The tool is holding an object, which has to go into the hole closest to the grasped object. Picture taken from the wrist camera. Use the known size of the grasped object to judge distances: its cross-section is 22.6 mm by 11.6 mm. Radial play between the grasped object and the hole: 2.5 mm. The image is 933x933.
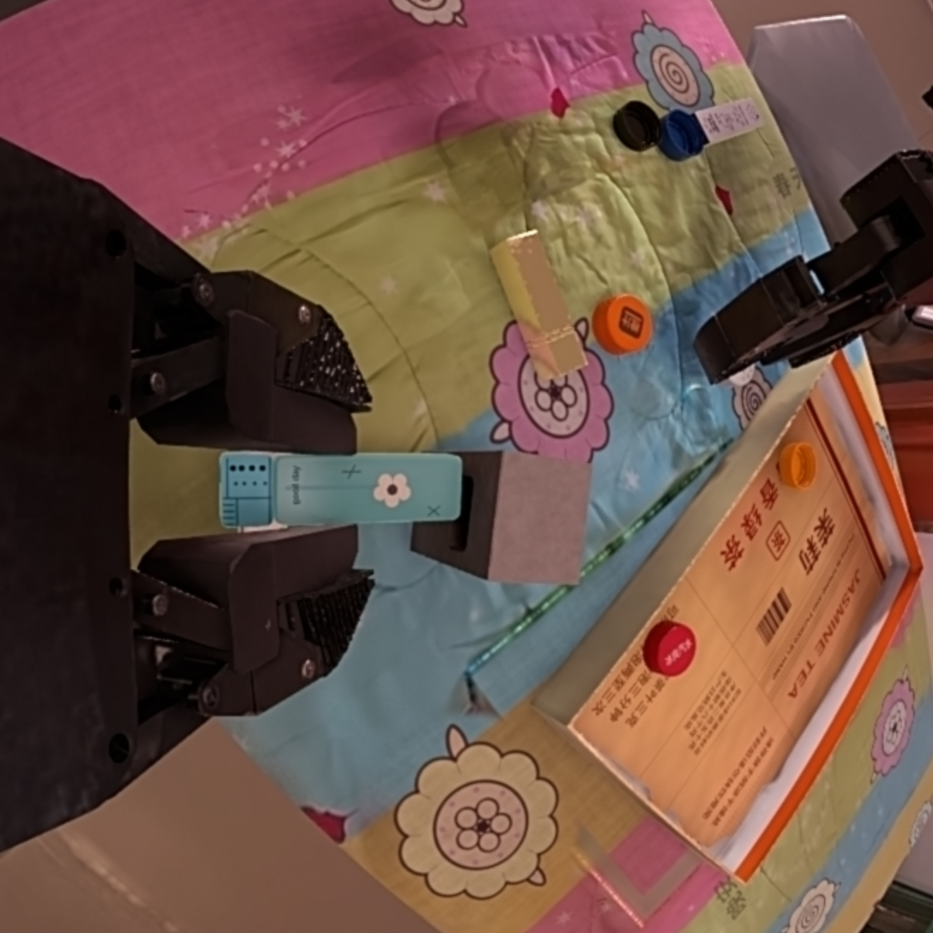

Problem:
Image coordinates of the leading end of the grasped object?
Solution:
(457, 486)

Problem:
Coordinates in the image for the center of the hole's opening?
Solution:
(460, 513)

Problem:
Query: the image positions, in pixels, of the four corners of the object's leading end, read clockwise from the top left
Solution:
(452, 454), (464, 457), (462, 519), (450, 514)

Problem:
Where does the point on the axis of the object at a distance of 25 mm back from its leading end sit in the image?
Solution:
(389, 487)

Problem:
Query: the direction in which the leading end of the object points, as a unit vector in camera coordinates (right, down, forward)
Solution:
[0.85, 0.00, 0.53]

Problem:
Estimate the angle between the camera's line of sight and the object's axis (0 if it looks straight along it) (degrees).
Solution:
66

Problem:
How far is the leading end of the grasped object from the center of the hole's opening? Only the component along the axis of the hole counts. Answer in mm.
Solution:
3.5 mm

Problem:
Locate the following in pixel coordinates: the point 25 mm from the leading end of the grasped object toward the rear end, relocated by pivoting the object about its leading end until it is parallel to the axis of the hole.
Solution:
(390, 478)

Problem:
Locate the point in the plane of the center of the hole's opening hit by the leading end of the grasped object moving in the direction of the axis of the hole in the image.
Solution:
(466, 487)

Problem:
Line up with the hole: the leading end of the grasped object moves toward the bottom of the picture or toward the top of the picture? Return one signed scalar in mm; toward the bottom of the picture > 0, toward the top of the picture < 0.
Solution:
9.4

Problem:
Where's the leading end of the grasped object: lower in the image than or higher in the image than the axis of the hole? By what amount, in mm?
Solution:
9.4 mm higher

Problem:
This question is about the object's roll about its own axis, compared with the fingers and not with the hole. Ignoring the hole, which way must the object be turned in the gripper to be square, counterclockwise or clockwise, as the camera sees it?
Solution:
It must be turned counterclockwise in the gripper.

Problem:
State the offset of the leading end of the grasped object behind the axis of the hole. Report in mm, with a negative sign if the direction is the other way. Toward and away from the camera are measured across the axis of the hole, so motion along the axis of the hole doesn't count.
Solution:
-2.6

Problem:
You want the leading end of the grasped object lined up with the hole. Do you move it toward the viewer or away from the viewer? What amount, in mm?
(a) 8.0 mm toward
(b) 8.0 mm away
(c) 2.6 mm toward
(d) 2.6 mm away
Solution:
d

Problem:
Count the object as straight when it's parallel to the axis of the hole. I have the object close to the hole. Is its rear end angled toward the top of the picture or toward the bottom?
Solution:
Bottom

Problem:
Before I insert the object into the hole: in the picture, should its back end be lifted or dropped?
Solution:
Lifted

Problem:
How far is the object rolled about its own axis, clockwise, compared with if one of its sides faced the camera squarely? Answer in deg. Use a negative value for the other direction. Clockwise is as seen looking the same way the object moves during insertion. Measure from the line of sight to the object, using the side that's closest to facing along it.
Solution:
8

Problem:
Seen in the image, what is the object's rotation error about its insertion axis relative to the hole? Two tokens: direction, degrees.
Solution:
clockwise 5

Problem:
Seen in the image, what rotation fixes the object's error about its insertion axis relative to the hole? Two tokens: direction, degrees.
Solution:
anticlockwise 5

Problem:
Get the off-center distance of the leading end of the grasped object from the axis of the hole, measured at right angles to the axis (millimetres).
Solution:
9.7
